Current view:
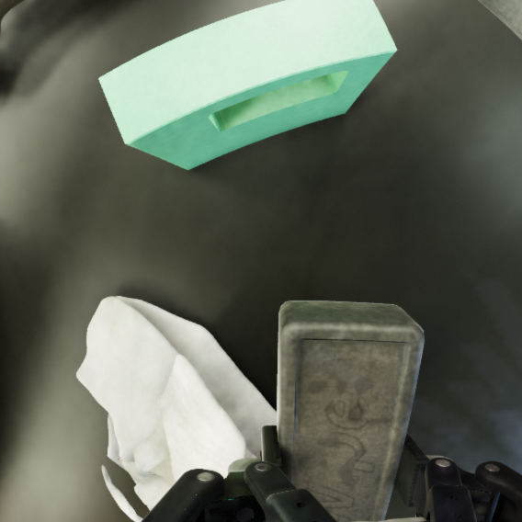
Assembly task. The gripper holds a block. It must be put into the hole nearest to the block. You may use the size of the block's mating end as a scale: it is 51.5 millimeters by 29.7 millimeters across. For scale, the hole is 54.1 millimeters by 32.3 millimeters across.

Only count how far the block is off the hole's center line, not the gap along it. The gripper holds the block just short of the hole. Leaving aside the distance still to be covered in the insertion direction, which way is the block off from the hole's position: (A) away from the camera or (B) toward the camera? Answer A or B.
B
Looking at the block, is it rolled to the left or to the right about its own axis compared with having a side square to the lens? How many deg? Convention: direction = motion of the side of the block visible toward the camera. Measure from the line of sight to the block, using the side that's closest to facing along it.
Right, 13 deg
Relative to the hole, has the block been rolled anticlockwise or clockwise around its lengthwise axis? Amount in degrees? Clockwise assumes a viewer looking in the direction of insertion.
0 deg
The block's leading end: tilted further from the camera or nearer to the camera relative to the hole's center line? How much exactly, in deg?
Further, 2 deg
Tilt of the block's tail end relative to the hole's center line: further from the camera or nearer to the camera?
Nearer
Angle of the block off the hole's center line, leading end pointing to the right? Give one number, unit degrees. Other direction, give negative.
22
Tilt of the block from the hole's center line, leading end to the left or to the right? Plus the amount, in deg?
Right, 22 deg
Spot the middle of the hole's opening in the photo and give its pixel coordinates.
[278, 100]
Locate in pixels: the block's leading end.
[350, 309]
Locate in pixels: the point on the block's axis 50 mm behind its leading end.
[338, 425]
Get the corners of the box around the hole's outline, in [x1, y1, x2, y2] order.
[206, 69, 350, 132]
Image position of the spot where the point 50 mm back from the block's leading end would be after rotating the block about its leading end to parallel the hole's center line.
[383, 418]
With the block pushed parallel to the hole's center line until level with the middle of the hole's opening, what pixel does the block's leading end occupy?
[264, 86]
